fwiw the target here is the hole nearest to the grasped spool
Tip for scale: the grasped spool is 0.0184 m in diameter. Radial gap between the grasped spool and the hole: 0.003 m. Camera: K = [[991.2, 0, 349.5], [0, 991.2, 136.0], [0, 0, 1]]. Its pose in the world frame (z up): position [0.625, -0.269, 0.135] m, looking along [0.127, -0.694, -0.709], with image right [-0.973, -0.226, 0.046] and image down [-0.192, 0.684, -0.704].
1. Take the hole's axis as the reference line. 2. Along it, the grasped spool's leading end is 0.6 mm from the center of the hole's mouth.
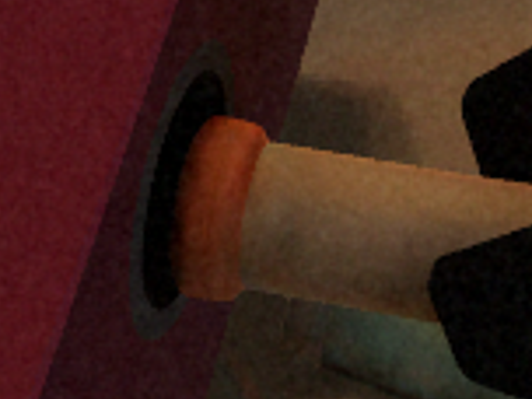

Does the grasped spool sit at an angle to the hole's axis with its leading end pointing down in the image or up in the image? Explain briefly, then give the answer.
Leading end at (195, 204)
20 mm back along its center line: (388, 236)
If it were straight, that would be at (387, 244)
The difference has a component of 8.6 px up in the image
At about 10.13 px/mm, that's 8.6 / 10.13 = 0.8 mm
Its rear end leans asin(0.8 / 20) = 2° that way, so its leading end points down in the image
Answer: down
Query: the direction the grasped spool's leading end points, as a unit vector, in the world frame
[1.00, 0.03, -0.04]
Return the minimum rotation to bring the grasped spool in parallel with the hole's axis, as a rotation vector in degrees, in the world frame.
[0, -2, -1]
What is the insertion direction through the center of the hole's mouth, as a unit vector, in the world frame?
[1.00, 0.00, 0.00]
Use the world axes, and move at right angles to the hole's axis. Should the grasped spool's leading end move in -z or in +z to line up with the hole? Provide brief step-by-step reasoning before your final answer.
Move down in the image ≈ -1.3 mm, along [0.00, 0.78, -0.63]
Move away from the camera ≈ -1.6 mm, along [0.00, -0.63, -0.78]
z: -1.3 × -0.63 + -1.6 × -0.78 = 2.1 mm
Answer: +z
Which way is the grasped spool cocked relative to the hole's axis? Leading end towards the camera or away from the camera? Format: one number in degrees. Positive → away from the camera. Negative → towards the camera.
1
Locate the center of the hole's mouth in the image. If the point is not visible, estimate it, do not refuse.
(188, 189)
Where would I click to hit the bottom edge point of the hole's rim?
(161, 310)
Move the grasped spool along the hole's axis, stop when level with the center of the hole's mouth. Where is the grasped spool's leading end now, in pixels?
(189, 202)
